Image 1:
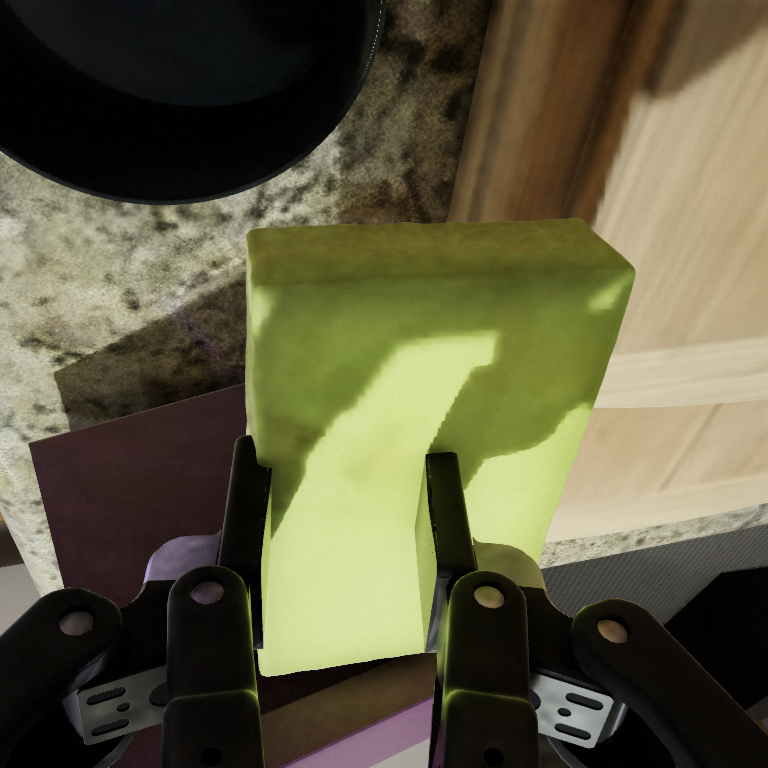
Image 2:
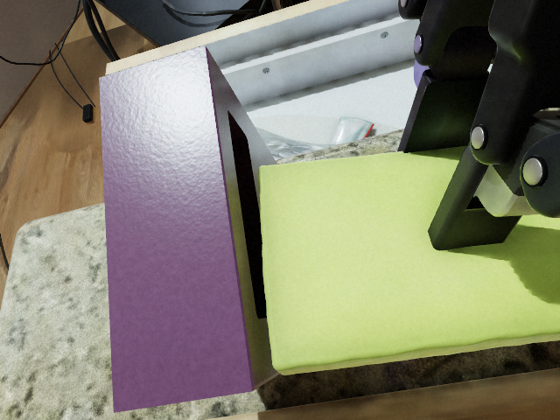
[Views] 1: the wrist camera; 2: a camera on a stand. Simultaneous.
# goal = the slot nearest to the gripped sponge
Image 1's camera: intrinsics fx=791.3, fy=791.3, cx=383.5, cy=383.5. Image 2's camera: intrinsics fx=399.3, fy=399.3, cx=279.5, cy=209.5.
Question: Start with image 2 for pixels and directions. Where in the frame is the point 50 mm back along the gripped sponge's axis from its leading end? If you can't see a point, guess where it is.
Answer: x=413, y=248
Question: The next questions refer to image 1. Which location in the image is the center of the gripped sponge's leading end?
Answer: x=385, y=625
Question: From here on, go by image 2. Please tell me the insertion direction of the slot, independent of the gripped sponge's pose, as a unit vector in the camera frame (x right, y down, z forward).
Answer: [-0.96, 0.22, 0.16]
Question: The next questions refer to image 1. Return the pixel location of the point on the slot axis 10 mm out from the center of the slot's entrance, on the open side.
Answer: x=308, y=626
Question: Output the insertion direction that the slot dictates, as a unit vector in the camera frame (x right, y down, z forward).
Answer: [-0.11, 0.65, 0.75]
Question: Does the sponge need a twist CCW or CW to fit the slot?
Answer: It needs a 13° twist CCW.
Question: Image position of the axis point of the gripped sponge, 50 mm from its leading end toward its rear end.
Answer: x=404, y=497
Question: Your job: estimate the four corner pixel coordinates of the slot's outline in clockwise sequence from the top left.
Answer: x=152, y=651, x=407, y=551, x=452, y=633, x=183, y=752
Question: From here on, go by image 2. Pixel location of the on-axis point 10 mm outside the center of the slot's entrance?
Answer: x=278, y=207
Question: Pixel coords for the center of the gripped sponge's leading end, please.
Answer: x=264, y=266
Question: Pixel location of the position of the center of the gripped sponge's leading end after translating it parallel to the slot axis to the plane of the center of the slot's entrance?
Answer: x=256, y=267
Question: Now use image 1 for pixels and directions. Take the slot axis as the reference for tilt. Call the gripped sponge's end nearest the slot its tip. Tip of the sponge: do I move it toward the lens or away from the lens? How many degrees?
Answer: Away from the lens, 10°
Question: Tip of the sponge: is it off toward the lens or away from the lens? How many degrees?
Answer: Toward the lens, 10°
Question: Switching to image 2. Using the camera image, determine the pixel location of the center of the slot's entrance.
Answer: x=251, y=213
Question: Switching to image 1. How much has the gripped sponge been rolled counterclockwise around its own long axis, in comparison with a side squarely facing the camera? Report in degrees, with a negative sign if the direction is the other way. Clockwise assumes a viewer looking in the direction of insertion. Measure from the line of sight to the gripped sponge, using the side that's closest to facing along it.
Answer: 22
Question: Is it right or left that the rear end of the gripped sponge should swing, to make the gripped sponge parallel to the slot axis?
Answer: Right
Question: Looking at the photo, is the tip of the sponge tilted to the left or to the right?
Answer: To the right.
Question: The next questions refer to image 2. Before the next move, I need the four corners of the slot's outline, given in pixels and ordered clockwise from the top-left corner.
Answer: x=225, y=106, x=247, y=138, x=276, y=318, x=257, y=318
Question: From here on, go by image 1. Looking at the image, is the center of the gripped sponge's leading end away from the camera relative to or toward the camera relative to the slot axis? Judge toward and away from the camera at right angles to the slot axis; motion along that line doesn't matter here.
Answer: Away
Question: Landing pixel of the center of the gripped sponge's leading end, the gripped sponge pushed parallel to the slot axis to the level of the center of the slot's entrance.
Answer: x=384, y=630
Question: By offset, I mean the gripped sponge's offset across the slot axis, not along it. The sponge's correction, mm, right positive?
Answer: -20 mm
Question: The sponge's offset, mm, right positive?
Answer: 20 mm
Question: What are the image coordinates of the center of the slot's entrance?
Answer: x=306, y=642
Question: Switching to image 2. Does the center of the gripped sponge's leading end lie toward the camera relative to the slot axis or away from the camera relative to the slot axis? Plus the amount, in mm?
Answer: Toward, 10 mm
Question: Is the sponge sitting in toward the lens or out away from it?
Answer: in
